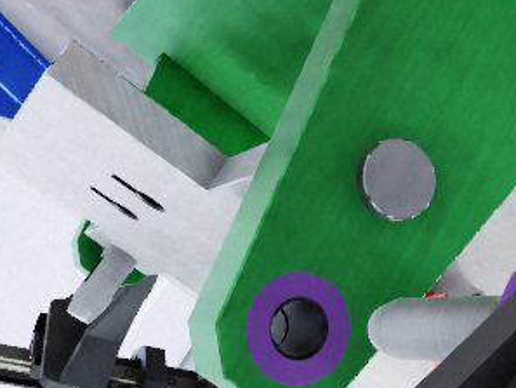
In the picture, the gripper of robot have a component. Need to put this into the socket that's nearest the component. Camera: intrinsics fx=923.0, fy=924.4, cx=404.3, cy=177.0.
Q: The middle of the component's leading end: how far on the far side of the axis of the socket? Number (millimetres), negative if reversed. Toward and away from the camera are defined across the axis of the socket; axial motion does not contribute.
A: 0.5
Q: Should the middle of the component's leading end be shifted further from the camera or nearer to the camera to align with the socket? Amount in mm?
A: Nearer, 0.5 mm
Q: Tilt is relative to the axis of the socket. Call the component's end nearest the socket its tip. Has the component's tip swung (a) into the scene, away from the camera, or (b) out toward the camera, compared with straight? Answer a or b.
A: b
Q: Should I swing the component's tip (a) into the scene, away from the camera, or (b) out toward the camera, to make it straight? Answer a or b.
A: a
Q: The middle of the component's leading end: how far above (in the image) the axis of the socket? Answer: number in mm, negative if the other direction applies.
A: 0.3
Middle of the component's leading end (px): (384, 328)
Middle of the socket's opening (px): (299, 328)
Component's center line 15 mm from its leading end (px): (457, 330)
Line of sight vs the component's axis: 35°
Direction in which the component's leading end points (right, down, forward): [-0.60, 0.12, 0.79]
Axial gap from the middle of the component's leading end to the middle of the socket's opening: 29.0 mm
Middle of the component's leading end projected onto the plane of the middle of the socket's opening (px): (302, 326)
